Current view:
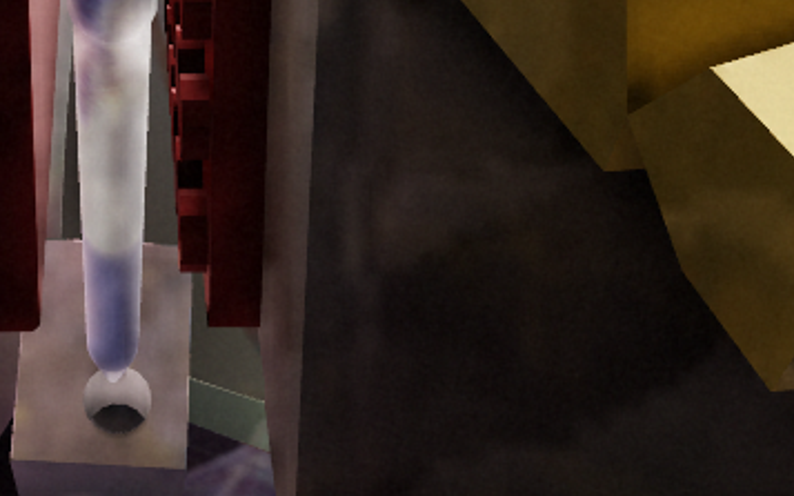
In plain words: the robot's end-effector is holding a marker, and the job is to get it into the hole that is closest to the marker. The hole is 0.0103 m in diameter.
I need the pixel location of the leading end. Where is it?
[113, 376]

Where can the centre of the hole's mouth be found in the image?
[117, 399]

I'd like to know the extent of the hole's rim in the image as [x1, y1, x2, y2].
[82, 365, 151, 434]

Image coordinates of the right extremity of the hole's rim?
[151, 399]

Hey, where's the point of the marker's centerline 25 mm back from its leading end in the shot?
[112, 319]

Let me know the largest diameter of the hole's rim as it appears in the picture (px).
70 px

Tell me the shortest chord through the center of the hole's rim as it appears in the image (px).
68 px

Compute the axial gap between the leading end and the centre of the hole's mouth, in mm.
17.1 mm

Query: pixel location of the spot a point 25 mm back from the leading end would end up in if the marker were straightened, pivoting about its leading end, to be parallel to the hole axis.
[111, 322]

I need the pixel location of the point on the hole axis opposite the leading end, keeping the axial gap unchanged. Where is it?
[116, 366]

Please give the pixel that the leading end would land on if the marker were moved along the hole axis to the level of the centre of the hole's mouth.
[114, 408]

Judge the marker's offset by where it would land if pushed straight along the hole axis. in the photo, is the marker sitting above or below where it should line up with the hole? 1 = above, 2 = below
2

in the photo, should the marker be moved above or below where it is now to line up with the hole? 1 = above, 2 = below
1

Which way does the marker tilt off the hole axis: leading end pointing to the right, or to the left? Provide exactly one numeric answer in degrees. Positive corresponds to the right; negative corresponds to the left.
0

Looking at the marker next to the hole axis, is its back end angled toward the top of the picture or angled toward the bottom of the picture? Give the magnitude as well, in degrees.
up, 1°
